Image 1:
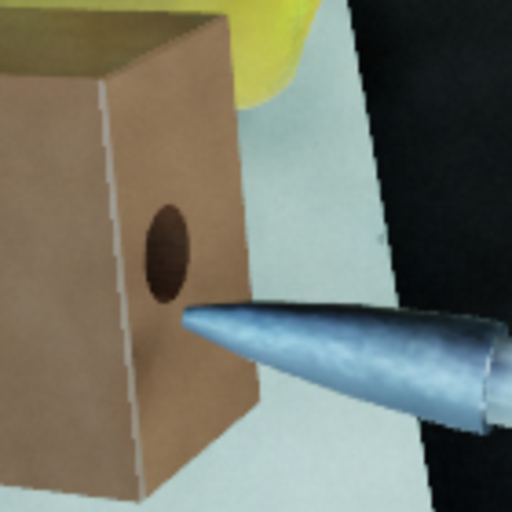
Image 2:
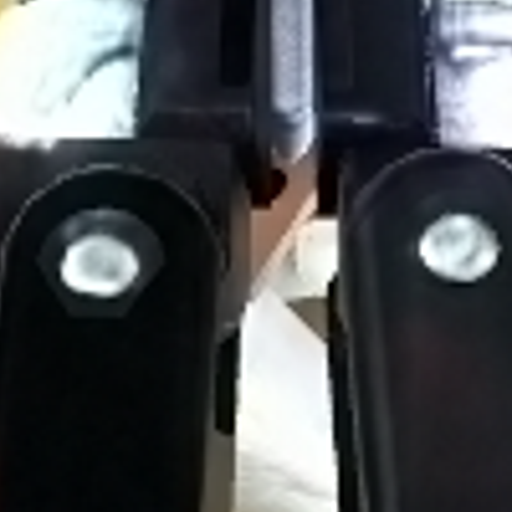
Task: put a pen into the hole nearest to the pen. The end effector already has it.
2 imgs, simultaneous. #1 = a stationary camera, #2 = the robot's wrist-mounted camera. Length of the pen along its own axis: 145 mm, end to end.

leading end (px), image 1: (185, 316)
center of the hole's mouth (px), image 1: (167, 254)
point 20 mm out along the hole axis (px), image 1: (365, 269)
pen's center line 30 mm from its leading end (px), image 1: (501, 379)
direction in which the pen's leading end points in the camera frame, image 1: [-0.93, -0.17, 0.32]
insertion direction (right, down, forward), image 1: [-0.90, -0.06, 0.44]
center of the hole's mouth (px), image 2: (261, 176)
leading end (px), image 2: (290, 157)
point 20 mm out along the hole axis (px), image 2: (256, 158)
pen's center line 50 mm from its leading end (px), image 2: (288, 25)
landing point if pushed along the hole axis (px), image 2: (291, 159)
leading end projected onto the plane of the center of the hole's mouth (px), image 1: (159, 314)
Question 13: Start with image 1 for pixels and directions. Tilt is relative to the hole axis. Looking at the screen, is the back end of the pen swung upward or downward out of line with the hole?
downward
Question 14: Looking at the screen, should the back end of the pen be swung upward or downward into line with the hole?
upward
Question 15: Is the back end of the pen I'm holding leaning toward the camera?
No.
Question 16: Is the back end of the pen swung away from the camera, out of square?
Yes
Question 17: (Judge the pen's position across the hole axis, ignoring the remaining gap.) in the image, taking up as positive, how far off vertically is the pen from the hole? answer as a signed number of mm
-6 mm
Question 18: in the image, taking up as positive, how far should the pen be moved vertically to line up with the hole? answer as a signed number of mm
+6 mm
